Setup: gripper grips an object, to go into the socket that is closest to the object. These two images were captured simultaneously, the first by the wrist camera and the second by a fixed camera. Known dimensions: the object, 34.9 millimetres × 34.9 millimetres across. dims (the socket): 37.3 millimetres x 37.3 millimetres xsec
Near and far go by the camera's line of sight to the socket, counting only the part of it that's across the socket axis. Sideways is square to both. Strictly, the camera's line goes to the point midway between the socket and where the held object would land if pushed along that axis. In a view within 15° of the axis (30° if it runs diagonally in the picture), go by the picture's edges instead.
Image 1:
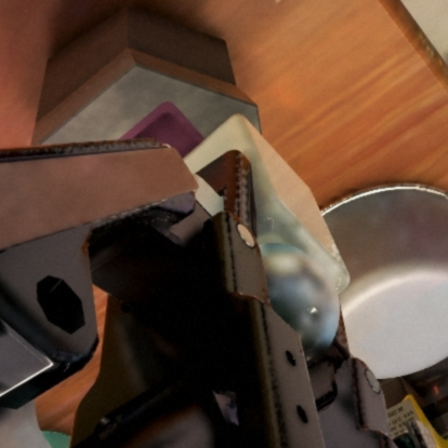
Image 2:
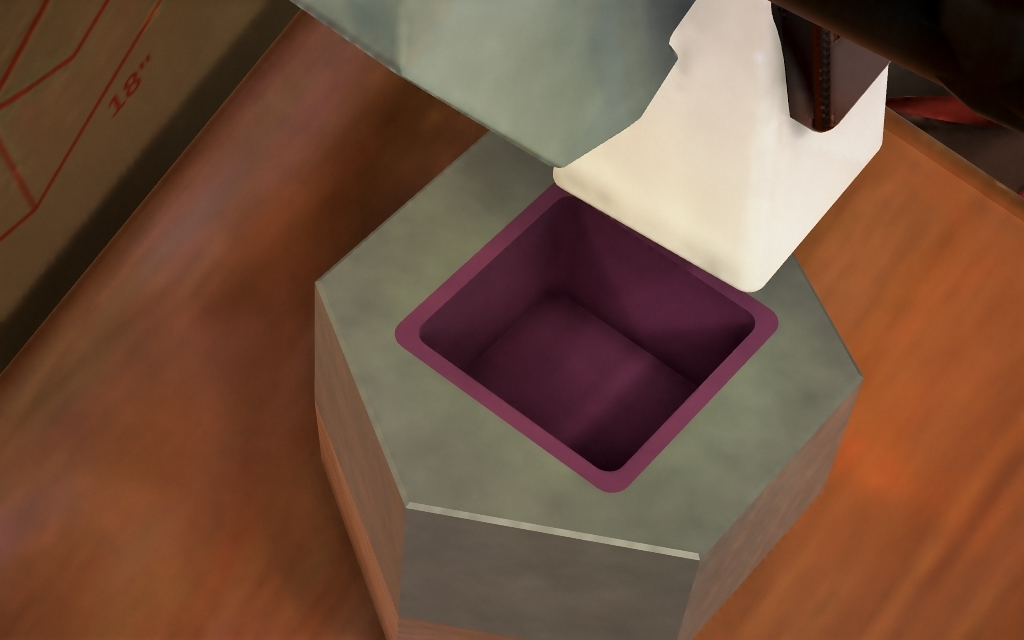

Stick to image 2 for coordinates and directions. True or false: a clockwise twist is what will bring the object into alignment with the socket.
True

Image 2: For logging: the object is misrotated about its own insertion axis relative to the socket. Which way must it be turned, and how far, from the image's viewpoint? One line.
clockwise 2 degrees

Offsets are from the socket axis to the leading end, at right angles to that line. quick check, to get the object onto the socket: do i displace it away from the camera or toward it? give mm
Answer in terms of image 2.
toward the camera, 13.6 mm

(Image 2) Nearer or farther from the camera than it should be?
farther

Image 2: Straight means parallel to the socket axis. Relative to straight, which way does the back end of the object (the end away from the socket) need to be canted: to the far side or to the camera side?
Far side

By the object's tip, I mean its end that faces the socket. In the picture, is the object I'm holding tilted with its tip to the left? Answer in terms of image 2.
No

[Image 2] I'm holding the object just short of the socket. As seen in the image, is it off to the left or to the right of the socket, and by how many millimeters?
To the right, 13.5 mm

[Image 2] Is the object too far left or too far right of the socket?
right
